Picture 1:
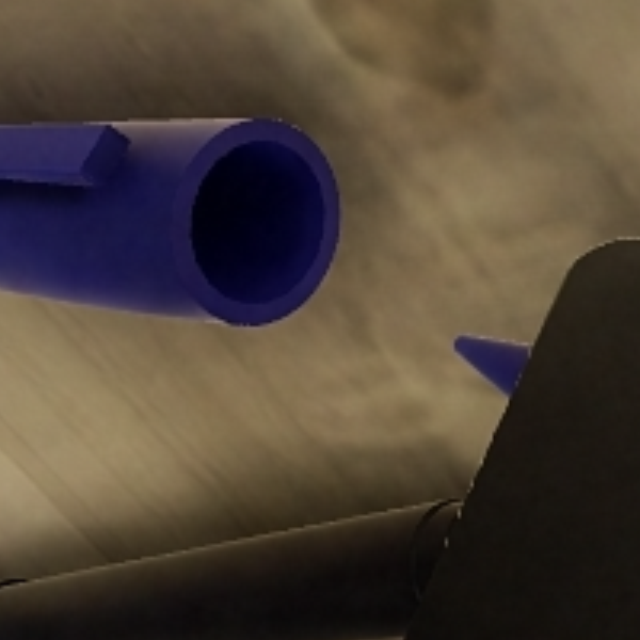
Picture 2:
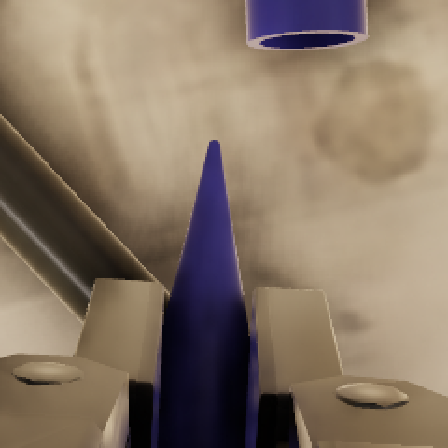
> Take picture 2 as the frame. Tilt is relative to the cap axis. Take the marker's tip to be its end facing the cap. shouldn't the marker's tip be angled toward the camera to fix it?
yes

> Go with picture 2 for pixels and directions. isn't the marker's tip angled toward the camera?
no

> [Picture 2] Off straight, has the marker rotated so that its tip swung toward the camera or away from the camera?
Away from the camera

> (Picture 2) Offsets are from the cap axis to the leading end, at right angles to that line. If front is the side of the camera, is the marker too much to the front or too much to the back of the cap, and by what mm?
Too much to the back, 0.7 mm.

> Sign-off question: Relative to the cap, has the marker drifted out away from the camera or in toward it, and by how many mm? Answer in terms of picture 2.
Out away from the camera, 0.7 mm

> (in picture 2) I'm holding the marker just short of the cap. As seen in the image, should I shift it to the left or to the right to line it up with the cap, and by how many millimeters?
To the right, 9.5 mm

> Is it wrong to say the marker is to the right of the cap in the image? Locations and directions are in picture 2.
Yes

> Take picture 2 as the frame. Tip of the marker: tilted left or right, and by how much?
Right by 4.6°
